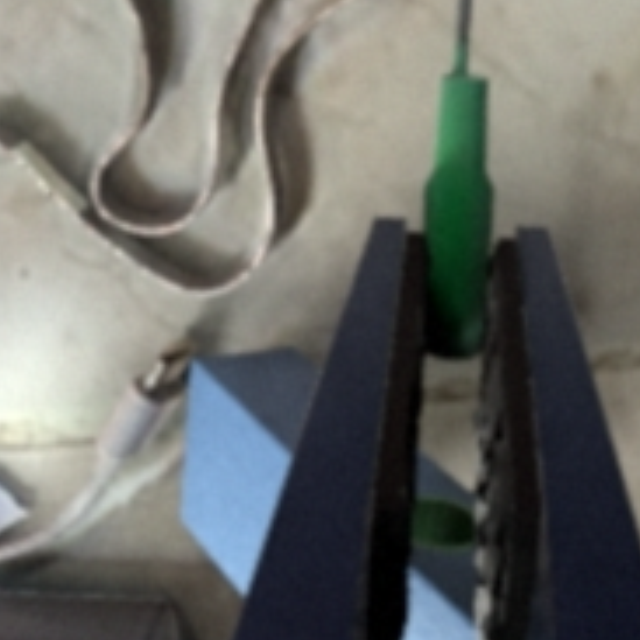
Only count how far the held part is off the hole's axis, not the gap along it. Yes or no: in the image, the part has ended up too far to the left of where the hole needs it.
Yes
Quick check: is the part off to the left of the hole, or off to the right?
It's off to the left.
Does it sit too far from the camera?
No.
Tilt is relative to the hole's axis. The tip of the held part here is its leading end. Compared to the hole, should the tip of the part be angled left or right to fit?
Left.
